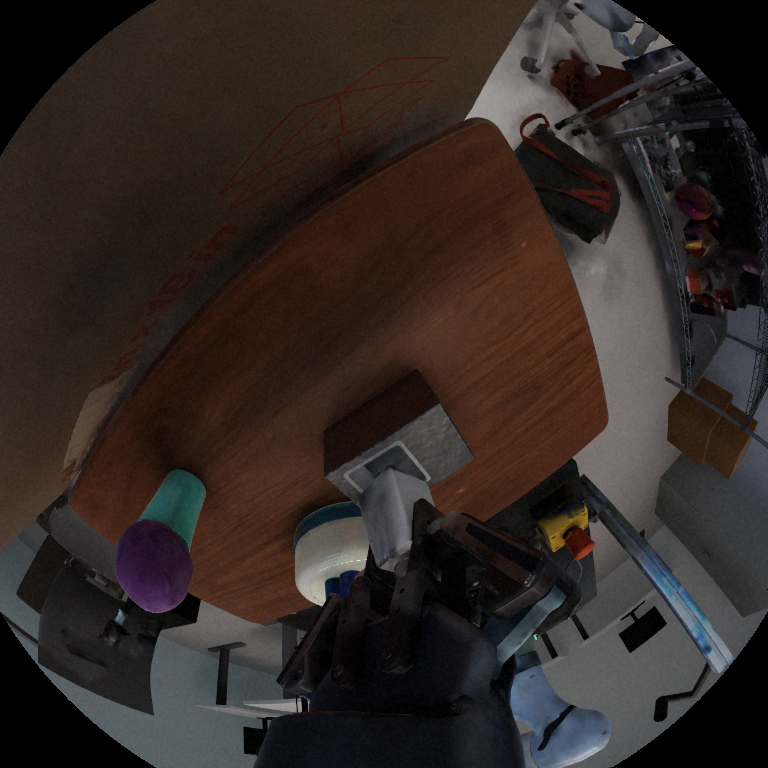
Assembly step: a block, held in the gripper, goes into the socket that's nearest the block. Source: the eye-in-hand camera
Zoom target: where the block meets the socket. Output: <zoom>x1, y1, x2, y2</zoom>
<zoom>300, 400, 460, 560</zoom>
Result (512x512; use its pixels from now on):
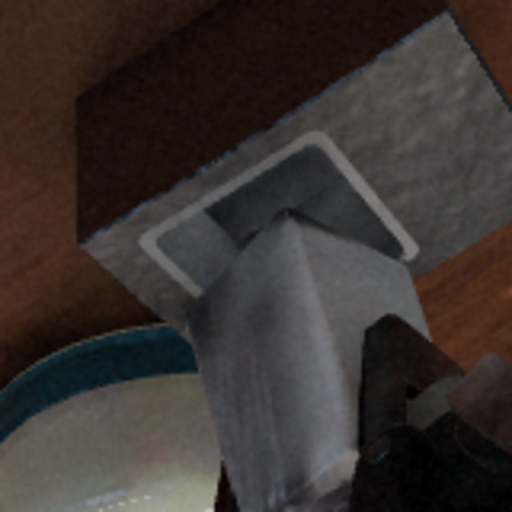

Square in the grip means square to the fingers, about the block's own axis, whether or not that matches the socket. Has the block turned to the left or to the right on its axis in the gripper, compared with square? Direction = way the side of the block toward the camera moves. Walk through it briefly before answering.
Across its leading end, its midline runs from (246, 340) to (349, 234)
Square in the fingers, that would run from (240, 337) to (355, 238)
So it's rolled about 6° to the left
Final answer: left

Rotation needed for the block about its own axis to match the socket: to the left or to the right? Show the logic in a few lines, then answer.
Across its leading end, its midline runs from (246, 340) to (349, 234)
Matched to the socket, that would run from (228, 329) to (366, 247)
So it's rolled about 19° to the left
Final answer: right

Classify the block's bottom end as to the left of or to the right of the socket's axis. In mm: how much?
0.2 mm right

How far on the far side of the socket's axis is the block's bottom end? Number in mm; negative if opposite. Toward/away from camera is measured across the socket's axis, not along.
11.7

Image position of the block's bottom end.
(296, 289)

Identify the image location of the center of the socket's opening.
(284, 248)

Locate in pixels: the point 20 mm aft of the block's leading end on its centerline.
(316, 358)

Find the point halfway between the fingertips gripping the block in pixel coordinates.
(346, 405)

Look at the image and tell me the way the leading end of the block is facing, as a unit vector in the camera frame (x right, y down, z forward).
[-0.17, -0.40, 0.90]

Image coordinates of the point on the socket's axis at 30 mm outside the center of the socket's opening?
(314, 357)

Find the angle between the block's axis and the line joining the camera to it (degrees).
45

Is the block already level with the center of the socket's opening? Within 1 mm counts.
yes

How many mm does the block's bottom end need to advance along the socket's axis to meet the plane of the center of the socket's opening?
0.8 mm

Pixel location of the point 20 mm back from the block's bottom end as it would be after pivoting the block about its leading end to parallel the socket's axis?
(316, 359)

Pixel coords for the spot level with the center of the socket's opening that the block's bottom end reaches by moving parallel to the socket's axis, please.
(295, 287)

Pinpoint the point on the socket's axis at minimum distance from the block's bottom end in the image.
(284, 251)
